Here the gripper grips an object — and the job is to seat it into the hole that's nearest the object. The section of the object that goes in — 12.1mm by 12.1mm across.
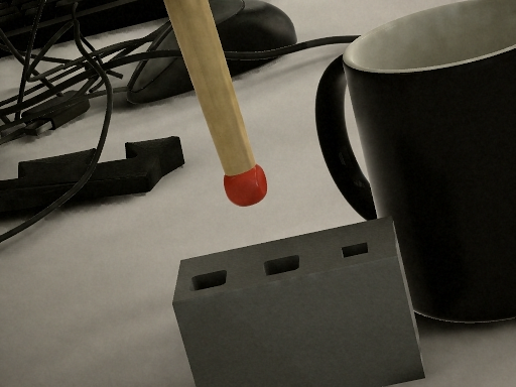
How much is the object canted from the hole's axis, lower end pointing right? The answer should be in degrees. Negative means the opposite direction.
3
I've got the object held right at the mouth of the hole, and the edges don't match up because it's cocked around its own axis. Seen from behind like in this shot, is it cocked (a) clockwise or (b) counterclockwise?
a
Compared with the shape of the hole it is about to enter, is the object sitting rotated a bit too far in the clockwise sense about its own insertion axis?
Yes
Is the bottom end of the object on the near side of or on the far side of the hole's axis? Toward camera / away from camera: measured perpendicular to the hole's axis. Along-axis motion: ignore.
Near side
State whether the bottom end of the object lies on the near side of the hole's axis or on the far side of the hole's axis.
Near side
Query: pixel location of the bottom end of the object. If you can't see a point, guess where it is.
[251, 201]
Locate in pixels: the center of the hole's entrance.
[281, 265]
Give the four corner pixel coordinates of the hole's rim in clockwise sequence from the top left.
[263, 261], [299, 254], [299, 269], [262, 276]
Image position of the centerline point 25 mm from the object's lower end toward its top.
[229, 133]
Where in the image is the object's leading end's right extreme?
[267, 196]
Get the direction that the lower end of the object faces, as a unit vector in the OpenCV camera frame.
[0.29, 0.90, 0.33]
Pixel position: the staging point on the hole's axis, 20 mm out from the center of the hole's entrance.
[267, 212]
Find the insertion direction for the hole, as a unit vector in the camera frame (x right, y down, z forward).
[0.24, 0.91, 0.34]
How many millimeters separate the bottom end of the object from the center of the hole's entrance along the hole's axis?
28 mm
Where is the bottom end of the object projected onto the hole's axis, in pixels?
[262, 192]
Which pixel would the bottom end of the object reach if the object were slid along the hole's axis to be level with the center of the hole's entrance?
[270, 275]
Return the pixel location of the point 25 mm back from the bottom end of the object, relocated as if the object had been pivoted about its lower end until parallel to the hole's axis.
[233, 132]
